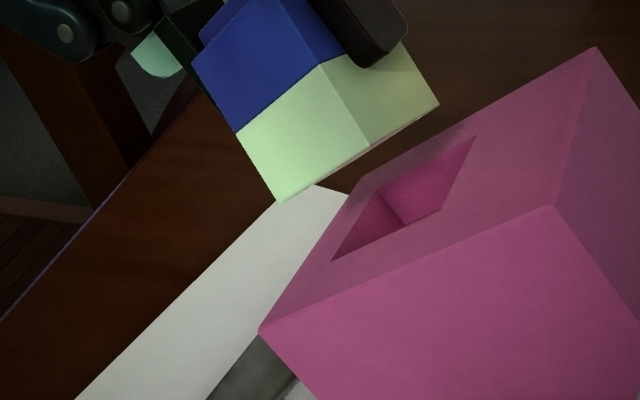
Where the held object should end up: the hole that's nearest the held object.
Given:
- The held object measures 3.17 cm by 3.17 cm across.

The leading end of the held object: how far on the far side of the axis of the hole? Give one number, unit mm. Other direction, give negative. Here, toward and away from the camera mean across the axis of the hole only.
2.4
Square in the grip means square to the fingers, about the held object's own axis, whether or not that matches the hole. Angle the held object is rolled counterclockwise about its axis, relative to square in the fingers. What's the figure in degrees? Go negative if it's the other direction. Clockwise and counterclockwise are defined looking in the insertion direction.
-7
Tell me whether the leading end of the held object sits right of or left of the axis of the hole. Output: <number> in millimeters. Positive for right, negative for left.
-1.8
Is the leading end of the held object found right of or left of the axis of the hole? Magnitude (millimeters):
Left, 1.8 mm
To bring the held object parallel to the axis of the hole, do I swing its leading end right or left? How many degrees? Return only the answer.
Right, 6°
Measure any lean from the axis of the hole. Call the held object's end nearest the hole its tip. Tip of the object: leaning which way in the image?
Left
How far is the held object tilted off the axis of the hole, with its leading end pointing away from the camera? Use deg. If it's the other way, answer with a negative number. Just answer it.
-13
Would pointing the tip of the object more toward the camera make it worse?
Yes
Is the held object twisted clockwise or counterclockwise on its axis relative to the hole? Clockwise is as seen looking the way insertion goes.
Clockwise
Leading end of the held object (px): (360, 154)
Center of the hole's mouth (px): (404, 197)
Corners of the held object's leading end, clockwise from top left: (278, 205), (369, 146), (441, 104), (353, 161)
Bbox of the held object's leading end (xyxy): [278, 104, 441, 205]
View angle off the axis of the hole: 74°
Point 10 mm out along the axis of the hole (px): (378, 165)
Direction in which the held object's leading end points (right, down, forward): [0.53, 0.85, 0.01]
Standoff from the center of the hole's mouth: 14.1 mm
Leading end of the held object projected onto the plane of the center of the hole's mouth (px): (396, 200)
